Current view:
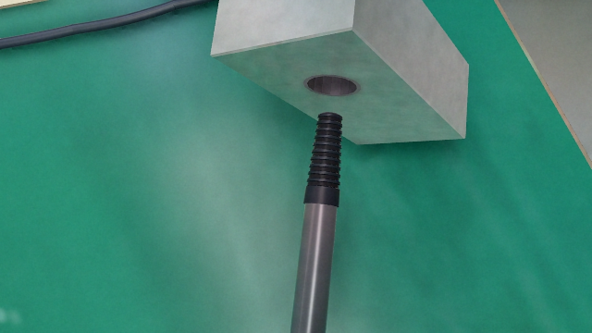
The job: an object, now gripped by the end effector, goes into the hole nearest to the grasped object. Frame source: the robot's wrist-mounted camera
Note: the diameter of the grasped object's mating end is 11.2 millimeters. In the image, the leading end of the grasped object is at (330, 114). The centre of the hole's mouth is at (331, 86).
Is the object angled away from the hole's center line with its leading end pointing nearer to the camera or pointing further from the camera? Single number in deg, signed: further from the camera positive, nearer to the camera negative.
-5
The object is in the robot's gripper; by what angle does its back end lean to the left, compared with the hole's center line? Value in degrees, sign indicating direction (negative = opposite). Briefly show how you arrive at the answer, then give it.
Leading end at (330, 114)
50 mm back along its center line: (315, 263)
If it were straight, that would be at (314, 263)
The difference has a component of 0.6 px to the right
At about 3.11 px/mm, that's 0.6 / 3.11 = 0.2 mm
Its back end leans asin(0.2 / 50) = 0° that way
So: 0
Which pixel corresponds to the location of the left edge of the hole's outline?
(307, 83)
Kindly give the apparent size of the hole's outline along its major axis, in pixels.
49 px
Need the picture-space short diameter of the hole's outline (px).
18 px
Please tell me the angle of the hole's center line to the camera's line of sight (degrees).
68°
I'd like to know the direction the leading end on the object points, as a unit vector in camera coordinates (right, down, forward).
[0.11, -0.98, 0.14]
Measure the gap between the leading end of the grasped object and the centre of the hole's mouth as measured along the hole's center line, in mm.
10.9 mm
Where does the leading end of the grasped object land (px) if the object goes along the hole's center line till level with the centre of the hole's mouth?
(333, 84)
